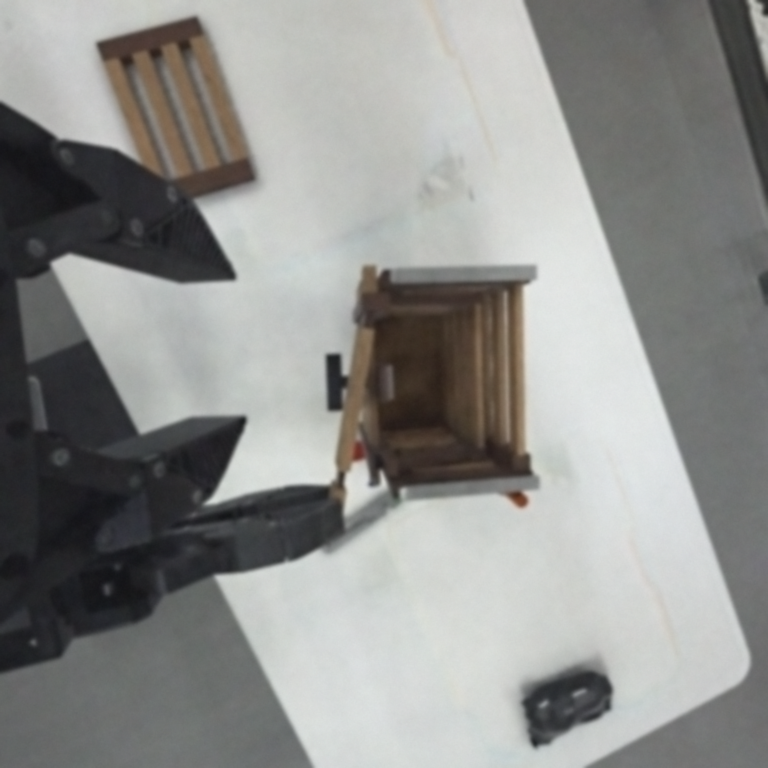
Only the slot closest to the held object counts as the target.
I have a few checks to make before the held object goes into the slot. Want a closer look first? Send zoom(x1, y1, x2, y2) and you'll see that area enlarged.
zoom(320, 270, 420, 370)
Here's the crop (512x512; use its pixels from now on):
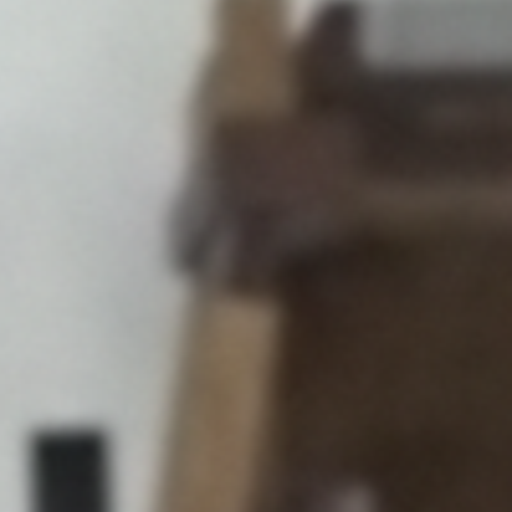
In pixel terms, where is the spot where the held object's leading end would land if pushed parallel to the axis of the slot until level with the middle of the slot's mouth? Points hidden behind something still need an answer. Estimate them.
[243, 213]
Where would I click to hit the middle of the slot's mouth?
[260, 213]
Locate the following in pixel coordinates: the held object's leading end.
[243, 229]
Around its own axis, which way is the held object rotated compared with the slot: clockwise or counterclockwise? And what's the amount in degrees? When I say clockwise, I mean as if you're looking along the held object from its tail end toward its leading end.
Unclear from this view: somewhere between 27 degrees clockwise and 1 degree counterclockwise. I'd look again from closer, or from another side.
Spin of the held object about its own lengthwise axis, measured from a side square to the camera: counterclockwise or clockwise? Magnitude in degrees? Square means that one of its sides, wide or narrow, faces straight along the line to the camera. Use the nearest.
Can't tell exactly from this view: probably between 15 degrees clockwise and 13 degrees counterclockwise. A closer look or another angle would help.
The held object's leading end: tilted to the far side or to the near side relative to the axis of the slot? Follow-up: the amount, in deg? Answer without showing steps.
1 degree to the far side
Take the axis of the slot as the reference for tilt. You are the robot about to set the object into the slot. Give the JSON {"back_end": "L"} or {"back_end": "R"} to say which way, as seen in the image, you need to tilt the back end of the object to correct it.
{"back_end": "R"}
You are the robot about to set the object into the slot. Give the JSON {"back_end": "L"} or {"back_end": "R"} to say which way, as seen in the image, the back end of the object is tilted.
{"back_end": "L"}
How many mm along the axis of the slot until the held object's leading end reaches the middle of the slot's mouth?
2.1 mm
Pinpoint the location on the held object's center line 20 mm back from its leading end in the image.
[219, 372]
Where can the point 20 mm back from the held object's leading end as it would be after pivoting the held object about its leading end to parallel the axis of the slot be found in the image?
[251, 374]
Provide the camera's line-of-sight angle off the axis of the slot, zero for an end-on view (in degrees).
86
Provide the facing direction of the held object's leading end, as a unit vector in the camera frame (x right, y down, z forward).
[0.17, -0.98, -0.08]
